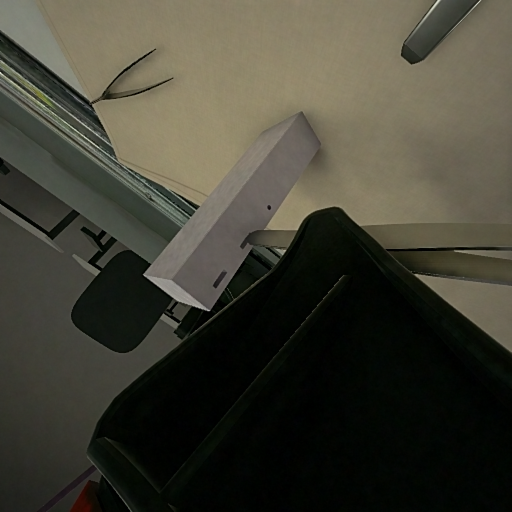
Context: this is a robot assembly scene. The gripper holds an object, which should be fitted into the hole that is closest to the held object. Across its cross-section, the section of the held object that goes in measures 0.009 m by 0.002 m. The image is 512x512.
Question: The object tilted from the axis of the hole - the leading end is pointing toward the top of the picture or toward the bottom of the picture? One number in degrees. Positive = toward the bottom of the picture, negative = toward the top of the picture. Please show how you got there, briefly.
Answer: Leading end at [248, 236]
50 mm back along its center line: [335, 243]
If it were straight, that would be at [338, 229]
The difference has a component of 13.7 px toward the bottom of the picture
At about 3.02 px/mm, that's 13.7 / 3.02 = 4.5 mm
Its tail end leans asin(4.5 / 50) = 5° that way, so its leading end points toward the top of the picture
=> -5

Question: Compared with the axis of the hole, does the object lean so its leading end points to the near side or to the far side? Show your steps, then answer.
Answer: Leading end at [248, 236]
50 mm back along its center line: [335, 243]
If it were straight, that would be at [338, 229]
The difference has a component of 2.9 px to the near side
At about 1.82 px/mm, that's 2.9 / 1.82 = 1.6 mm
Its tail end leans asin(1.6 / 50) = 2° that way, so its leading end points to the far side
=> far side

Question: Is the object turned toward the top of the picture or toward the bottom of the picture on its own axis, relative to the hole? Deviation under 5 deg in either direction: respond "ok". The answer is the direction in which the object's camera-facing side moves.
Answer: ok

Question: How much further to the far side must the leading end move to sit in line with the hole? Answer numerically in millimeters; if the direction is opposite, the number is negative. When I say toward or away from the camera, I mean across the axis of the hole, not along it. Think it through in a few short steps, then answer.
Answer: Leading end at [248, 236], hole at [246, 240]
Gap along the axis ≈ 5.7 mm
Pushed straight in, it lands at [241, 237]
Its miss has a component of 4.5 px to the near side
Scale that way ≈ 1.65 px/mm
Offset = 4.5 / 1.65 = 2.7 mm
=> 2.7

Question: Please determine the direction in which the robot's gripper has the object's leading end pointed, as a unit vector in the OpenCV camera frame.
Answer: [-0.60, -0.10, 0.79]

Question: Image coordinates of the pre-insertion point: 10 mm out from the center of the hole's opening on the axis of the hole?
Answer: [258, 240]

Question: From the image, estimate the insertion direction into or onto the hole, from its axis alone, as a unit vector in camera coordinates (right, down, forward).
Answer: [-0.62, -0.01, 0.78]
